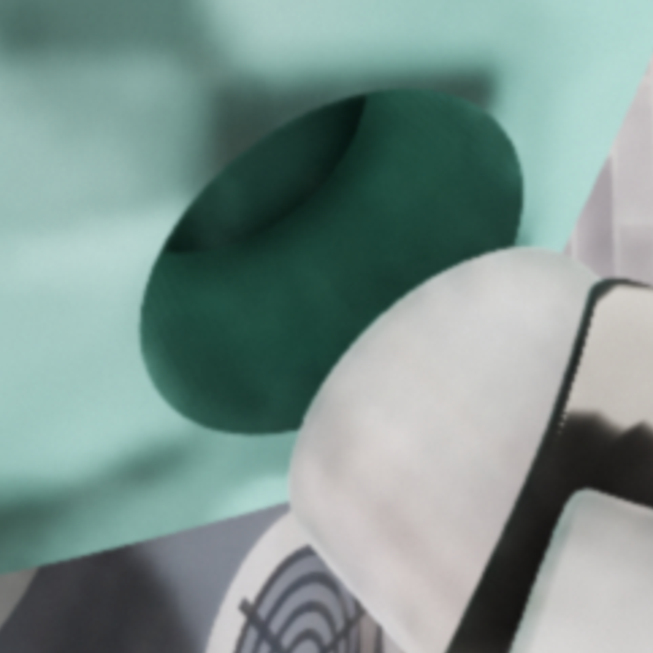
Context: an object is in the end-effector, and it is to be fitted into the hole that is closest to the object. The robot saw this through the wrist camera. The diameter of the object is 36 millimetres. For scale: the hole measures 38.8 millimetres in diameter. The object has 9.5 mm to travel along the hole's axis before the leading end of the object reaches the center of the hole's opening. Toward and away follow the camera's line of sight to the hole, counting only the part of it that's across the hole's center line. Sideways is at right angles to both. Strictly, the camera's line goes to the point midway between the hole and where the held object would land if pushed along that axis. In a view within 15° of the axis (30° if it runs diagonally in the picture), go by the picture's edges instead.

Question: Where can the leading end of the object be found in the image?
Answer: (445, 402)
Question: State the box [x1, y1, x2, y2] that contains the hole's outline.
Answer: [139, 88, 522, 434]
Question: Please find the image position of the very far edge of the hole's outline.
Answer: (417, 372)
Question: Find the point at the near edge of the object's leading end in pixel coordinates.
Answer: (370, 308)
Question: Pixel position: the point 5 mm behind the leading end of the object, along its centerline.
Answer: (478, 435)
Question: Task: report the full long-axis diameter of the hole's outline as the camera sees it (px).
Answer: 433 px
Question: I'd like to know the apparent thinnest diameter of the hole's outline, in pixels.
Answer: 279 px
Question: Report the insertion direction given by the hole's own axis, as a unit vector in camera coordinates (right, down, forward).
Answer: [-0.52, -0.61, 0.60]
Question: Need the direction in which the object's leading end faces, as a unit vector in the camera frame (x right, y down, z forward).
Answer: [-0.58, -0.52, 0.63]
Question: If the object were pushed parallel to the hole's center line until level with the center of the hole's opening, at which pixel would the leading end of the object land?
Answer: (393, 336)
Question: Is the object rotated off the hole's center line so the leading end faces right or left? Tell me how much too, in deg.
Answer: Left, 5.7°
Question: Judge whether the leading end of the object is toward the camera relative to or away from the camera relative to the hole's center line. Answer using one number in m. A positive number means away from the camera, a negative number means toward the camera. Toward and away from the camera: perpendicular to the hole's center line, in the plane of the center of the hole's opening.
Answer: 0.011
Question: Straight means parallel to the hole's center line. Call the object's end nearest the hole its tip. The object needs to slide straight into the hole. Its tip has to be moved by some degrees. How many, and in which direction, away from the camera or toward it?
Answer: 3.2 degrees, toward the camera.
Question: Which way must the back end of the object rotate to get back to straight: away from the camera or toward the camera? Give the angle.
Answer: Away from the camera, 3.2°
